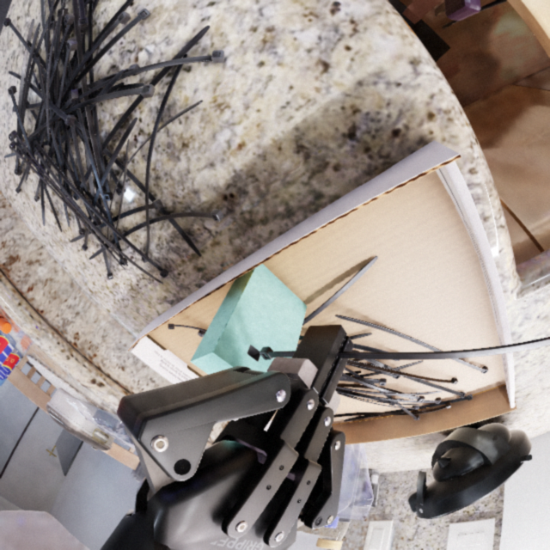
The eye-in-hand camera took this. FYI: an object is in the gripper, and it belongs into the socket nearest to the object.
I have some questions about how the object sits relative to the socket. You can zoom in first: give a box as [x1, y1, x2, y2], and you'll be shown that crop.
[210, 300, 310, 400]
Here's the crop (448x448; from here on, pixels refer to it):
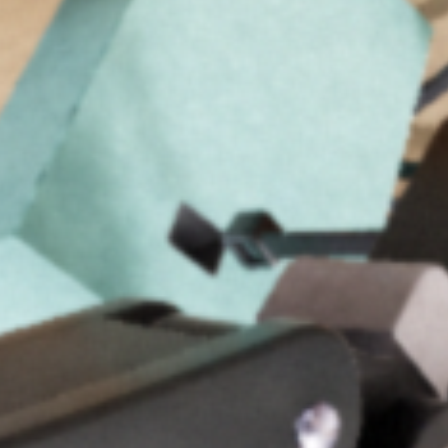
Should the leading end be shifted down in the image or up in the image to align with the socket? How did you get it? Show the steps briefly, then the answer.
Leading end at (237, 240), socket at (198, 239)
Gap along the axis ≈ 8.2 mm
Pushed straight in, it lands at (201, 253)
Its miss has a component of 14.3 px down in the image
Scale that way ≈ 6.79 px/mm
Offset = 14.3 / 6.79 = 2.1 mm
Answer: up
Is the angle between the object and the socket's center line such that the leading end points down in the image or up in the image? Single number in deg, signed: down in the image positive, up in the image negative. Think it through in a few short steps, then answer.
Leading end at (237, 240)
20 mm back along its center line: (341, 241)
If it were straight, that would be at (336, 204)
The difference has a component of 36.4 px down in the image
At about 7.6 px/mm, that's 36.4 / 7.6 = 4.8 mm
Its back end leans asin(4.8 / 20) = 14° that way, so its leading end points up in the image
Answer: -14
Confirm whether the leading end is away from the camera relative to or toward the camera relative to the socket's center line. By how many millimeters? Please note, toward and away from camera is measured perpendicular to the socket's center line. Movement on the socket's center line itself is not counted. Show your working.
Leading end at (237, 240), socket at (198, 239)
Gap along the axis ≈ 8.2 mm
Pushed straight in, it lands at (201, 253)
Its miss has a component of 1.7 px toward the camera
Scale that way ≈ 5.05 px/mm
Offset = 1.7 / 5.05 = 0.3 mm
Answer: toward, 0.3 mm
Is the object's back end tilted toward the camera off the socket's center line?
yes
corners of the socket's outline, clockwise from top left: (183, 202), (228, 237), (214, 276), (167, 241)
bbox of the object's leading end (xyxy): [214, 210, 260, 271]
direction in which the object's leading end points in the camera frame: [-0.71, 0.19, 0.68]
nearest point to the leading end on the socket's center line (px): (234, 226)
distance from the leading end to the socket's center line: 2.1 mm
